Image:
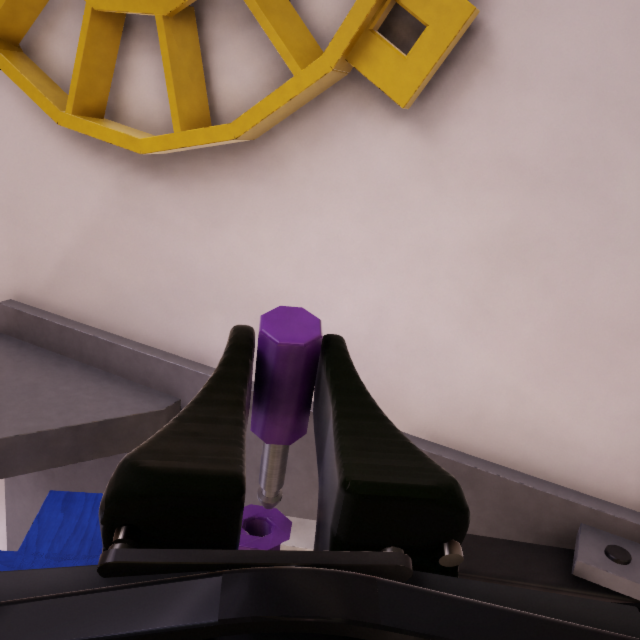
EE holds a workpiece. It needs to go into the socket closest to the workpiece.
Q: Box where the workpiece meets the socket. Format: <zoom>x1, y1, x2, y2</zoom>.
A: <zoom>170, 400, 340, 570</zoom>
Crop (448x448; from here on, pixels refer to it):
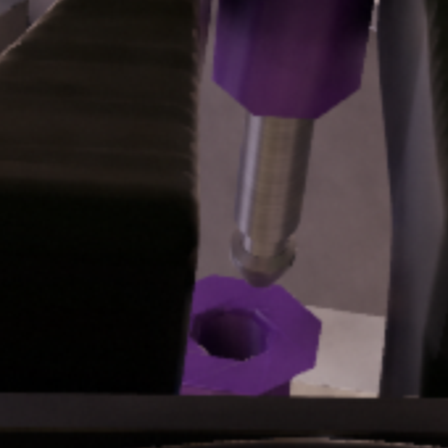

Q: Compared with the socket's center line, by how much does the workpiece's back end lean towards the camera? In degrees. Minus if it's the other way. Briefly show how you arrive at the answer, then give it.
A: If it were straight, the workpiece would be seen about 55° from end-on
It's seen about 36° from end-on
Its back end leans 55 - 36 = 19° nearer to the camera, so its leading end points further from the camera
Final answer: 19

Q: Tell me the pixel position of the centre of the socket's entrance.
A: (233, 332)

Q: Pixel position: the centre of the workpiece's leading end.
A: (259, 274)

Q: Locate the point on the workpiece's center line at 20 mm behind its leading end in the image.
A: (273, 170)

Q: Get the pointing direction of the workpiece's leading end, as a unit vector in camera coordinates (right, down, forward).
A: [-0.13, 0.78, 0.61]

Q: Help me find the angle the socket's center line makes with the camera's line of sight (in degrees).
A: 54

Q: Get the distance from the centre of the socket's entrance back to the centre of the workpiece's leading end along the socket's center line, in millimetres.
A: 8.3

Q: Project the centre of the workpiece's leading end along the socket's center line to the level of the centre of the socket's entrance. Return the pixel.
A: (253, 331)
